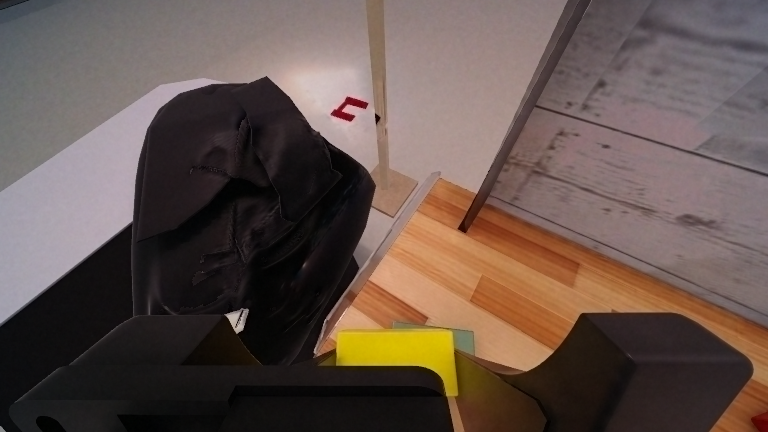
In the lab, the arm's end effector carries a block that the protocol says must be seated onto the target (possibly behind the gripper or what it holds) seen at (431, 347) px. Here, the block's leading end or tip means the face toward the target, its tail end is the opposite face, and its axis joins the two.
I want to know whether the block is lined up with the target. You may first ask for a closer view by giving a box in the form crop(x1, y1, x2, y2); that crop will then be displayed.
crop(280, 152, 560, 432)
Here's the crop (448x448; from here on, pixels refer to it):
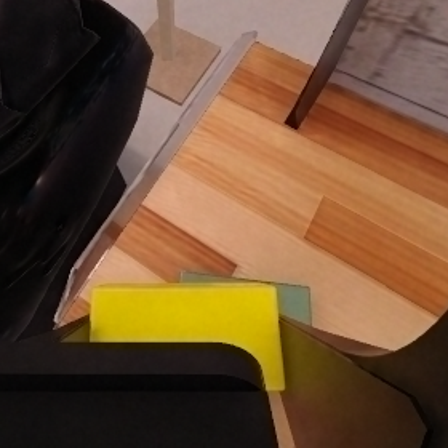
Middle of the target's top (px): (242, 313)
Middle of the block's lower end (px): (183, 324)
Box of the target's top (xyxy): [171, 269, 315, 362]
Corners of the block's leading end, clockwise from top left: (104, 283), (260, 282), (267, 369), (101, 369)
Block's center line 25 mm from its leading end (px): (184, 335)
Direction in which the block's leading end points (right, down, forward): [0.02, 0.37, 0.93]
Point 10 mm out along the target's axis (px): (245, 311)
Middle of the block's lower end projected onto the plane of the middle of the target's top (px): (184, 329)
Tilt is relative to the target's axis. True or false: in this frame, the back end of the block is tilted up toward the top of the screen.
False
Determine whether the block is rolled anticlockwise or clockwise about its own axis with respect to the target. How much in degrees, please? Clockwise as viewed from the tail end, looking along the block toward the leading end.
Anticlockwise, 7°
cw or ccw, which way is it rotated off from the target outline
ccw
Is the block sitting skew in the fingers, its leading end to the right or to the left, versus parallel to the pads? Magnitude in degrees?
0°
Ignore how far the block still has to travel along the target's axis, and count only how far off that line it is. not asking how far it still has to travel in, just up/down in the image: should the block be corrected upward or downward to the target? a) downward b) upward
b
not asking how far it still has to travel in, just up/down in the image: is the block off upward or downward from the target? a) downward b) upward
a
